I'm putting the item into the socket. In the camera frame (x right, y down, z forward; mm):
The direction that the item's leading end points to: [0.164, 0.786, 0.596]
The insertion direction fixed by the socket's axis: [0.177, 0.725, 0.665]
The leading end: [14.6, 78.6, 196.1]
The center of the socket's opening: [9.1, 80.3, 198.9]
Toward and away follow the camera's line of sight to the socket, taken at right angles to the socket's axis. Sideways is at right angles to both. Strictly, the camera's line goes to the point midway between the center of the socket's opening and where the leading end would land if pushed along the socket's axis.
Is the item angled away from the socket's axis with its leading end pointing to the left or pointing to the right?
left

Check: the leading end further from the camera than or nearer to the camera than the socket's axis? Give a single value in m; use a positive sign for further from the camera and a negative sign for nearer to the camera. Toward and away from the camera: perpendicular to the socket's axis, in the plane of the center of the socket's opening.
-0.0023

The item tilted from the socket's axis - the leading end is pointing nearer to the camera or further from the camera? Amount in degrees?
5° nearer

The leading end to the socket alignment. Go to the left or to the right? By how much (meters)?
0.0055 m left
